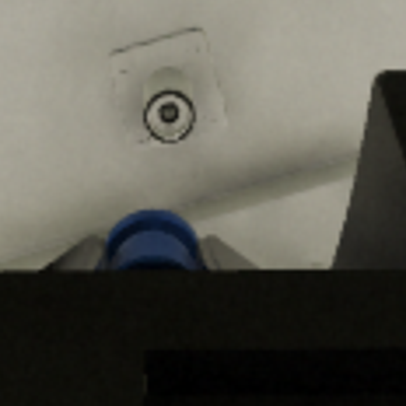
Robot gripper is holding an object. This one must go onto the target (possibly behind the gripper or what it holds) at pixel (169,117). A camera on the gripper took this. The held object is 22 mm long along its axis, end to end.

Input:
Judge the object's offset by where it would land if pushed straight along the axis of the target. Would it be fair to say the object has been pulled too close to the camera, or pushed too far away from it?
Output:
pushed
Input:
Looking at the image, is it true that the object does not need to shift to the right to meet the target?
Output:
No
